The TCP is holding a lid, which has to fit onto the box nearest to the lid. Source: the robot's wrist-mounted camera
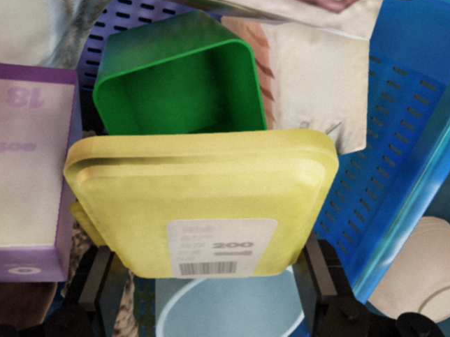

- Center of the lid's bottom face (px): (195, 212)
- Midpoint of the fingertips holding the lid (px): (210, 245)
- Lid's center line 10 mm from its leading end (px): (194, 240)
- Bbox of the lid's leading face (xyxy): [68, 129, 334, 258]
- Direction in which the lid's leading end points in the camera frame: [-0.01, -0.80, 0.60]
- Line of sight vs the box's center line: 33°
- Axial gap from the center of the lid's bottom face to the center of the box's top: 45 mm
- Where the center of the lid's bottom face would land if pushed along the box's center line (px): (175, 144)
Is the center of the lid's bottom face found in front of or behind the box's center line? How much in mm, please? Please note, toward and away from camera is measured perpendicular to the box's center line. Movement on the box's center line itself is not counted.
3 mm in front
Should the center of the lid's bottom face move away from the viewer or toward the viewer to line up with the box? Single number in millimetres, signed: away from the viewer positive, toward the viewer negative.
+3
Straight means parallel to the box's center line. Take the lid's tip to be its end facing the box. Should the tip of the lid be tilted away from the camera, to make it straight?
Yes
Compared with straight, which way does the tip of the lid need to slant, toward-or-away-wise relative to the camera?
Away from the camera
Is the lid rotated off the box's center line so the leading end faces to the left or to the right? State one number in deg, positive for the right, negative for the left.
+17
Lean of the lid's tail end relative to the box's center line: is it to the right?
No
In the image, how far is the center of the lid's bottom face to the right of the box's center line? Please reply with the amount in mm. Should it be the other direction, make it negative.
-8
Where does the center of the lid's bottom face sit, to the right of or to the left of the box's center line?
Left
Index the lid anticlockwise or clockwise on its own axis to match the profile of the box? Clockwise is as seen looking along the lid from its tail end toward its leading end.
Anticlockwise
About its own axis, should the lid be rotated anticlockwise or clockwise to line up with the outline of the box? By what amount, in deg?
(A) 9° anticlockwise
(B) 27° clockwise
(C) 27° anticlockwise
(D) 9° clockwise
A
